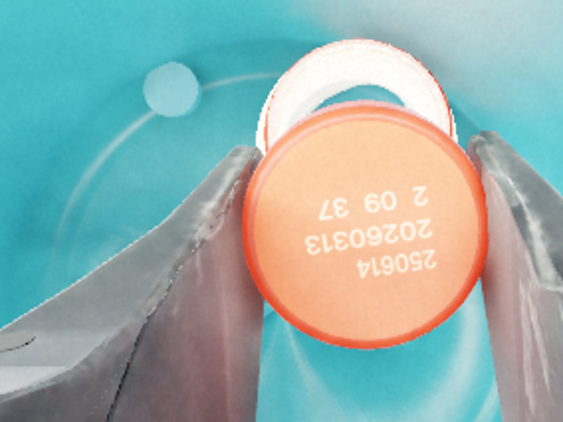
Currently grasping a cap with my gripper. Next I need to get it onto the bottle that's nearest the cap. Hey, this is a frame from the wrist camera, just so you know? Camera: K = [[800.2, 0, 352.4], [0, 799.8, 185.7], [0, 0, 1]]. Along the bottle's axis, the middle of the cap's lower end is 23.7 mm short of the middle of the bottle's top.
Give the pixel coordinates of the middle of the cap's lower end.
[364, 217]
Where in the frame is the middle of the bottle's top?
[358, 130]
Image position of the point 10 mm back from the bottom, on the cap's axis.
[365, 230]
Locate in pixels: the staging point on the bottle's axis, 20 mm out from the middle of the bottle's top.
[359, 123]
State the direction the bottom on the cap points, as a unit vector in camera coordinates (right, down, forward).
[0.00, -0.16, 0.99]
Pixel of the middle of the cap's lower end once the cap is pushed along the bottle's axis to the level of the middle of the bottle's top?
[362, 212]
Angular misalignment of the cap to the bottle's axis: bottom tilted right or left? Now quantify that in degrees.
0°
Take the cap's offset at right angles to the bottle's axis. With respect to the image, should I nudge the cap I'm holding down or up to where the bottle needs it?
up
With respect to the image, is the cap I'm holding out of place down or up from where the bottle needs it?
down
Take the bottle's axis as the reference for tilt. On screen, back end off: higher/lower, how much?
Lower, 9°
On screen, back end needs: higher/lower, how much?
Higher, 9°
